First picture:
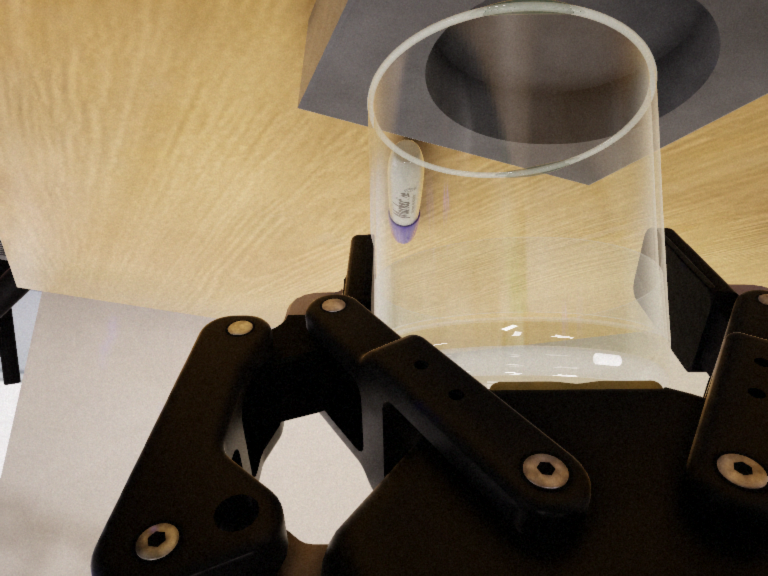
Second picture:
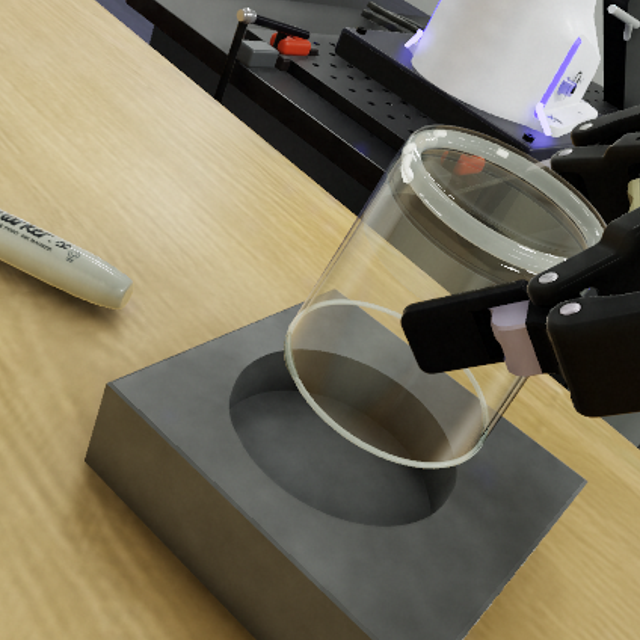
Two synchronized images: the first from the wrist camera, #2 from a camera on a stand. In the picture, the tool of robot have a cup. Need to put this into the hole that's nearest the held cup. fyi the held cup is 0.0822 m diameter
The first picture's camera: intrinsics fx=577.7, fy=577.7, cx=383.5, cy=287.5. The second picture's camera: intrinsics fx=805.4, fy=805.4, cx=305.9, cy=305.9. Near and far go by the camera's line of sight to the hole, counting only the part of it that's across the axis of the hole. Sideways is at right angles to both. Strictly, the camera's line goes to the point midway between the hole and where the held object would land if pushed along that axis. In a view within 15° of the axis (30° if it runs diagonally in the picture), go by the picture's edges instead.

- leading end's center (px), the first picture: (506, 104)
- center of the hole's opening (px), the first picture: (563, 78)
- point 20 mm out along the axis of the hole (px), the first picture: (563, 136)
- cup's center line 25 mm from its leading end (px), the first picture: (509, 179)
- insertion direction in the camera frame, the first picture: [0.08, -0.97, 0.23]
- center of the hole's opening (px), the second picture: (345, 429)
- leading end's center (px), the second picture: (386, 380)
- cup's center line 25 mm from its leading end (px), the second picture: (418, 332)
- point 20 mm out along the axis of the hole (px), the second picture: (366, 388)
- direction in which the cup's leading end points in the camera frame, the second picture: [-0.39, 0.73, 0.57]
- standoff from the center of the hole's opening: 14.1 mm
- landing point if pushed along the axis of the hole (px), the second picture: (372, 408)
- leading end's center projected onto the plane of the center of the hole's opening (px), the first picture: (507, 62)
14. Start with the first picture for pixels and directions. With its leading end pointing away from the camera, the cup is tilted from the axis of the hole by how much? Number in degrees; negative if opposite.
3
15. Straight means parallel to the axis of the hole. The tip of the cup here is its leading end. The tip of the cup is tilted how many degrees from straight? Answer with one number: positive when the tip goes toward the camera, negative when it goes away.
-3°
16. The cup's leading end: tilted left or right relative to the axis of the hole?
left
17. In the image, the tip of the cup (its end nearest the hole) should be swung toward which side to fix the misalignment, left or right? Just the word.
right
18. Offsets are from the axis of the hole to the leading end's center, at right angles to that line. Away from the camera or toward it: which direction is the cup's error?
Toward the camera.
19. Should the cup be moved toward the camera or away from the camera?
away from the camera
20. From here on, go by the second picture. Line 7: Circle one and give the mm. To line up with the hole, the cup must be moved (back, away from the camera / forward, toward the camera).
Forward, toward the camera, 19.0 mm
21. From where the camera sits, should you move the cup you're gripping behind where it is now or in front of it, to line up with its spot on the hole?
In front
